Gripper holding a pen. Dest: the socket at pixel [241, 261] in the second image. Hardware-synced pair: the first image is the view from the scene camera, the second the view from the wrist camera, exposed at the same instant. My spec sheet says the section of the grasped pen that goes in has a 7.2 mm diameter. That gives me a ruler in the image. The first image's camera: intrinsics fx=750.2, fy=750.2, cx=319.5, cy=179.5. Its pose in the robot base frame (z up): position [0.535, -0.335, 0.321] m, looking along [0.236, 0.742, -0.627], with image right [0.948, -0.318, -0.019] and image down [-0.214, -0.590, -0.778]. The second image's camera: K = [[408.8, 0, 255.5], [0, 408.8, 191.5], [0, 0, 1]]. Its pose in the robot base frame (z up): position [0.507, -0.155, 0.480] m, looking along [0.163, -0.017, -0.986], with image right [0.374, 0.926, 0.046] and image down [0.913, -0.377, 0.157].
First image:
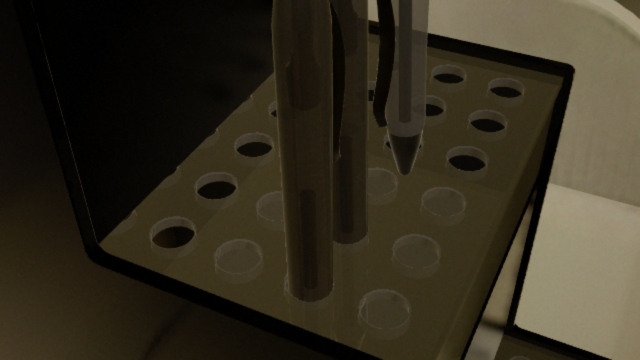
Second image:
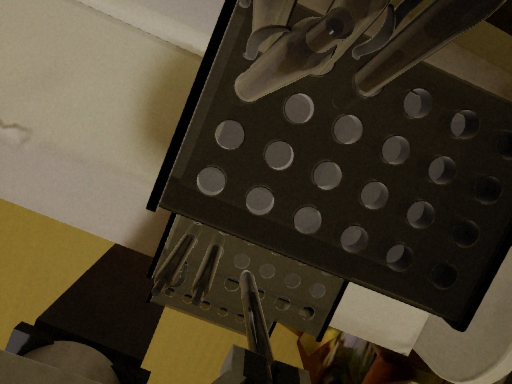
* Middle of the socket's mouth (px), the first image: (376, 181)
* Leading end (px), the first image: (404, 173)
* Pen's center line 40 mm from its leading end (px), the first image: (405, 39)
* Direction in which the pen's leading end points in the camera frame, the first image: [0.06, 0.80, 0.60]
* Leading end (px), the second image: (245, 271)
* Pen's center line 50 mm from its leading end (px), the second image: (250, 296)
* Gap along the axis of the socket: 0.9 mm
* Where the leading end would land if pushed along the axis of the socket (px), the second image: (245, 271)
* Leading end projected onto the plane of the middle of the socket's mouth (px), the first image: (404, 175)
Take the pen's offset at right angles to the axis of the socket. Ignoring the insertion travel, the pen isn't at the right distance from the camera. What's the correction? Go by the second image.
Bring it closer to the camera.
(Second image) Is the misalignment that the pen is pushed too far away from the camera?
Yes
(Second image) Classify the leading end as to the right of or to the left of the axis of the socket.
Right
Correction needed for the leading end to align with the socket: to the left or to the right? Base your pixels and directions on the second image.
Left
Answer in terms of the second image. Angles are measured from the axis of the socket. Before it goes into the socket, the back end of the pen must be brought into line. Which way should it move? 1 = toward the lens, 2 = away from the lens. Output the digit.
2
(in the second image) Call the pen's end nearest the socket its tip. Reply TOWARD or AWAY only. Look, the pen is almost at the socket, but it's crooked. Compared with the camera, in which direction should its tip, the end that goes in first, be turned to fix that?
TOWARD
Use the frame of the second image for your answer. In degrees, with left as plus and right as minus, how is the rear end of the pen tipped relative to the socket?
-2°
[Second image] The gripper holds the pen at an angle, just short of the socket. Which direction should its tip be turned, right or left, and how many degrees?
Right, 2 degrees
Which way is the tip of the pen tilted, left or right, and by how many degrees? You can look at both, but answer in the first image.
Right, 3 degrees
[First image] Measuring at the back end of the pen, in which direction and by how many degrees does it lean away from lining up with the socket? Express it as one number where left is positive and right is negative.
+3°
